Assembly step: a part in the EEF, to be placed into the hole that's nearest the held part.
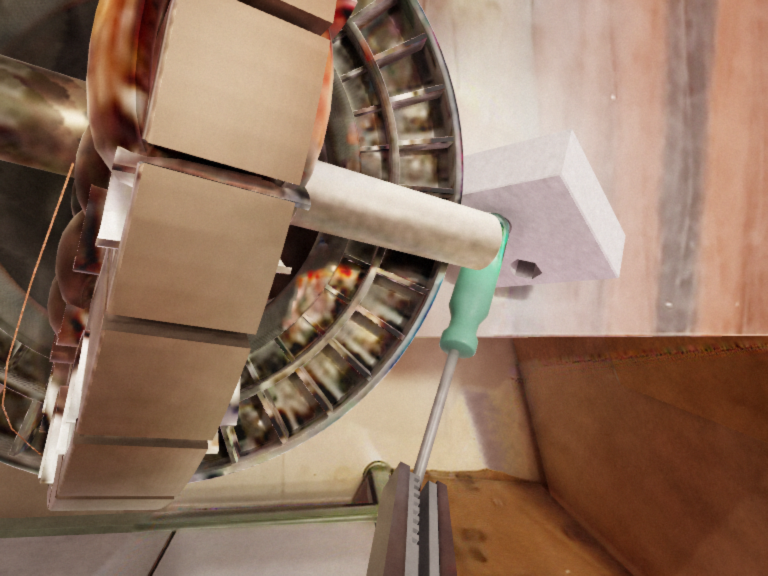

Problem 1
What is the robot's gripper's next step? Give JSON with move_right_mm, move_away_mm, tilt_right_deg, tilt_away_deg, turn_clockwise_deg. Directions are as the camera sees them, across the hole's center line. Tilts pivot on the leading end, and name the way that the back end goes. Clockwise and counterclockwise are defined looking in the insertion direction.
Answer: {"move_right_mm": -0.1, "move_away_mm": 6.1, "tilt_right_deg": 0, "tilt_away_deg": 3, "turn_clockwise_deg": 0}
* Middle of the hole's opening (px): (492, 224)
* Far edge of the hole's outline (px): (489, 235)
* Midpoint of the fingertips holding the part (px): (414, 489)
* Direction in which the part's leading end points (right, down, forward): [0.31, -0.80, 0.51]
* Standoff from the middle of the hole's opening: 2 mm
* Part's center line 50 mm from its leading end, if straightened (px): (465, 318)
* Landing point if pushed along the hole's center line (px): (495, 216)
